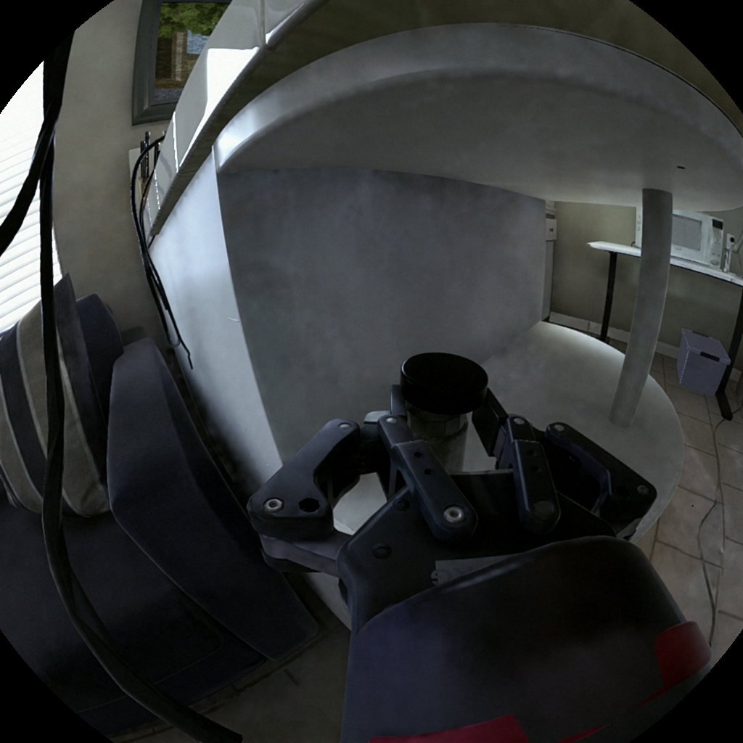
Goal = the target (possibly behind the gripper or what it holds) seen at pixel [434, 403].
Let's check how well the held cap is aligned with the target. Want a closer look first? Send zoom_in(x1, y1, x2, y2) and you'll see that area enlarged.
zoom_in(370, 350, 540, 520)
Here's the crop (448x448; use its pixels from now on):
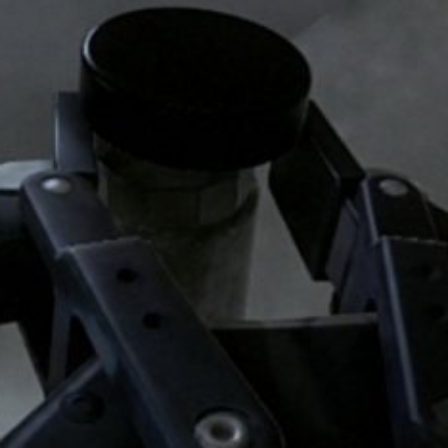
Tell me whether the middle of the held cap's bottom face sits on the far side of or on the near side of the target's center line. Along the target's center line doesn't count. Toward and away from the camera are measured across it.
near side
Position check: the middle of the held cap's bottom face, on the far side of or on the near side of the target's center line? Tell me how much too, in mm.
16.4 mm to the near side
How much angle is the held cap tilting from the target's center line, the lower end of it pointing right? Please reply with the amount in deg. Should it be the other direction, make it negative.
-6
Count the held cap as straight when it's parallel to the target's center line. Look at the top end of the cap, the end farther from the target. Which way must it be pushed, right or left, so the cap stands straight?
Left
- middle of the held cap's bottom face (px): [190, 106]
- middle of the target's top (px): [170, 142]
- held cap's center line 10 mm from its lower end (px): [197, 62]
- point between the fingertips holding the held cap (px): [179, 137]
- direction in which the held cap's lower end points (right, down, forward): [-0.02, 0.88, 0.47]
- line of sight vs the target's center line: 57°
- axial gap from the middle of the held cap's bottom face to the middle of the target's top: 19.3 mm
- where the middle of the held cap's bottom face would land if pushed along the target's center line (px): [188, 185]
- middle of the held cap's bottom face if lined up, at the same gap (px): [171, 67]
